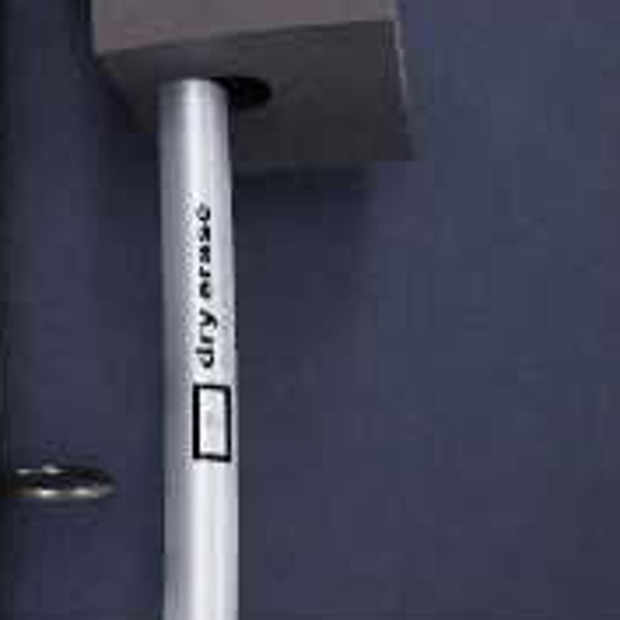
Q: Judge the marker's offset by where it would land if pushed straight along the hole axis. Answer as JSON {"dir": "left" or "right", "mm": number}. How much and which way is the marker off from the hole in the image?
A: {"dir": "left", "mm": 6.3}
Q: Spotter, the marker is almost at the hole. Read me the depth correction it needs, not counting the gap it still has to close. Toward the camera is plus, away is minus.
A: -2.9 mm
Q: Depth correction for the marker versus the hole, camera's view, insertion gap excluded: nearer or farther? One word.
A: farther
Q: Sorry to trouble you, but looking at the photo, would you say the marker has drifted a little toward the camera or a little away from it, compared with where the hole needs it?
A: toward
